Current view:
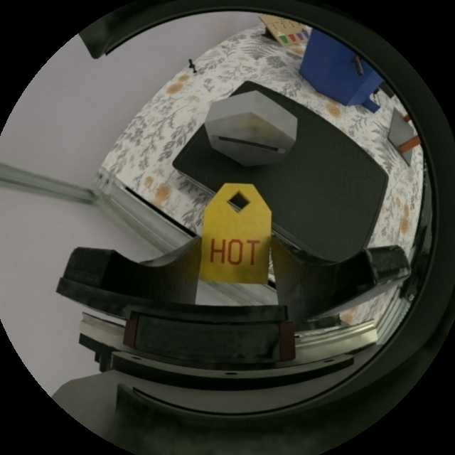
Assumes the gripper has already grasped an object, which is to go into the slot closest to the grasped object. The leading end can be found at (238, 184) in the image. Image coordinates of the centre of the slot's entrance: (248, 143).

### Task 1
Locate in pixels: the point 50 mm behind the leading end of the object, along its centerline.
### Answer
(236, 236)
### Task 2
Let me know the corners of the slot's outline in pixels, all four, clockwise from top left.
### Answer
(217, 136), (279, 148), (277, 151), (218, 140)
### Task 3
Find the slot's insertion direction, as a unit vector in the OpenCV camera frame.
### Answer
[0.23, -0.97, 0.03]
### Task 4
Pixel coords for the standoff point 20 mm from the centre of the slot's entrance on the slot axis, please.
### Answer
(243, 161)
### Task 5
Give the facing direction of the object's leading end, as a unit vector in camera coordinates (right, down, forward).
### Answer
[0.06, -0.99, 0.12]
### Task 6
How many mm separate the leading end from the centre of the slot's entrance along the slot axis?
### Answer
36.5 mm
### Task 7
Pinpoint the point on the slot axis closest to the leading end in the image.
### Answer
(239, 178)
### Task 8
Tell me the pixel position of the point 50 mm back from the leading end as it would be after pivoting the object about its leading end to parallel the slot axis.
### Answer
(226, 235)
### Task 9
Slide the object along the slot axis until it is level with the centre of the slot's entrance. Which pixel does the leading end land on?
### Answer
(246, 152)
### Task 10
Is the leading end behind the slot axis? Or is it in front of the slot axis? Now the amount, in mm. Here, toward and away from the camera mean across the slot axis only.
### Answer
behind, 18.9 mm
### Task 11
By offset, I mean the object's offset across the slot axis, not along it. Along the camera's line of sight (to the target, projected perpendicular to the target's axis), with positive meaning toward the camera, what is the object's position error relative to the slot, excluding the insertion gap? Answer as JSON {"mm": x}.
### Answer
{"mm": -18.9}
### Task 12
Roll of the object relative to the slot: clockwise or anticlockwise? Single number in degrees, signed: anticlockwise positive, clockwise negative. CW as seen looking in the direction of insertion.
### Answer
+2
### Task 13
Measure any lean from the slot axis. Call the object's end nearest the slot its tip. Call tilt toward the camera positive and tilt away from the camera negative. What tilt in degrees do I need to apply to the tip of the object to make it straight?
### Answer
+5°
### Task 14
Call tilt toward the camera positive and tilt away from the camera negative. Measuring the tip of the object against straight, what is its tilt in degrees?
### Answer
-5°
